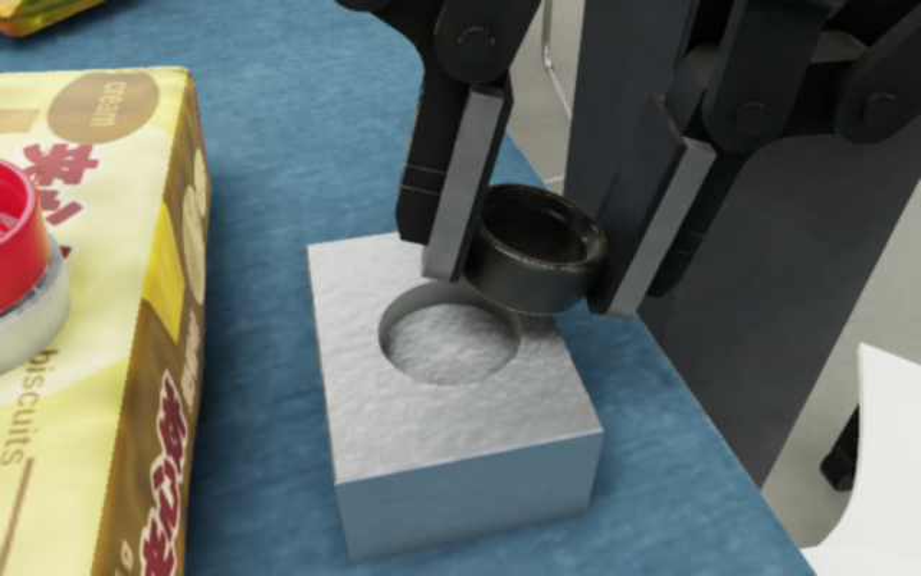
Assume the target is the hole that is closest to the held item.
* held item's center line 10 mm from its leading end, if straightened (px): x=522, y=233
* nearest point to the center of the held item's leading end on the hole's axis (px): x=449, y=299
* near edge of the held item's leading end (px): x=523, y=316
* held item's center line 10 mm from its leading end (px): x=535, y=231
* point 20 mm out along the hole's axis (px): x=448, y=252
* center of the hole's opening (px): x=449, y=329
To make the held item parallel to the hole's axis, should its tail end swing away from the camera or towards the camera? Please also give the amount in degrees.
towards, 6°
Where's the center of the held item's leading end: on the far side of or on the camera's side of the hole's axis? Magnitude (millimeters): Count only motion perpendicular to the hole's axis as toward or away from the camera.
far side, 8 mm
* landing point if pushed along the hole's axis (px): x=517, y=302
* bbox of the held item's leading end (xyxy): [454, 231, 584, 318]
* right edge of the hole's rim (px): x=521, y=331
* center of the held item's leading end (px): x=519, y=272
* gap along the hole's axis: 8 mm
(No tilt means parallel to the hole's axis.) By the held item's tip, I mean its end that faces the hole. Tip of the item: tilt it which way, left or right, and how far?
14° to the right
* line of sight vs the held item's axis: 56°
